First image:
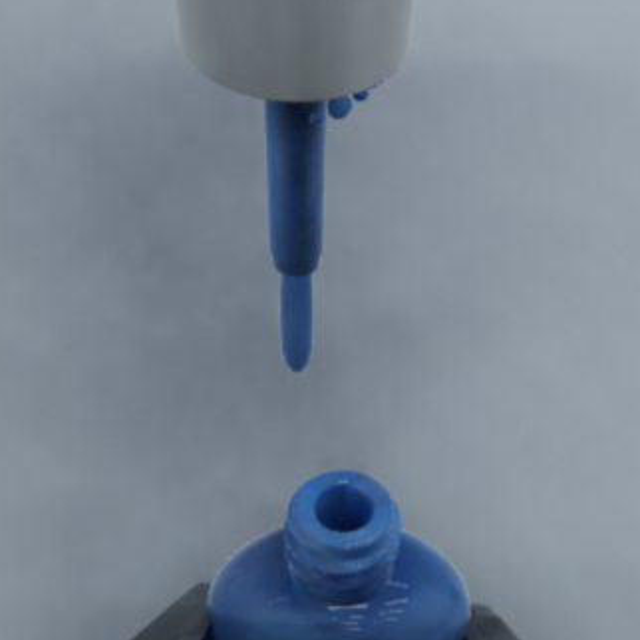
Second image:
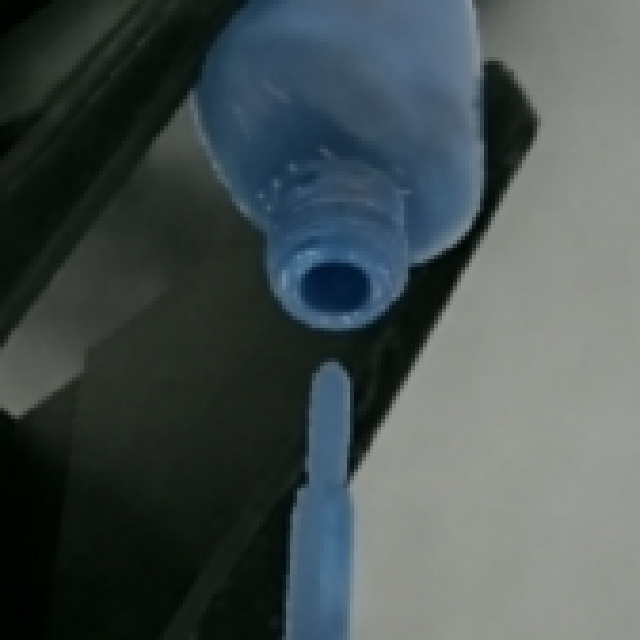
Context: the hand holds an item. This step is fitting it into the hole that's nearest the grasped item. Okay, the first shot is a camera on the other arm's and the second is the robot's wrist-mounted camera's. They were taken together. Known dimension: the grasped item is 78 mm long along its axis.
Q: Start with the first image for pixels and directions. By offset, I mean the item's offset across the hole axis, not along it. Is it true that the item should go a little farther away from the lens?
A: No
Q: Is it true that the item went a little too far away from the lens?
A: Yes
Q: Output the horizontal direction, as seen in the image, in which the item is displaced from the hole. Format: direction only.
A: left
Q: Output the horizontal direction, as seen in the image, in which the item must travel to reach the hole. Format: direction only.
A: right
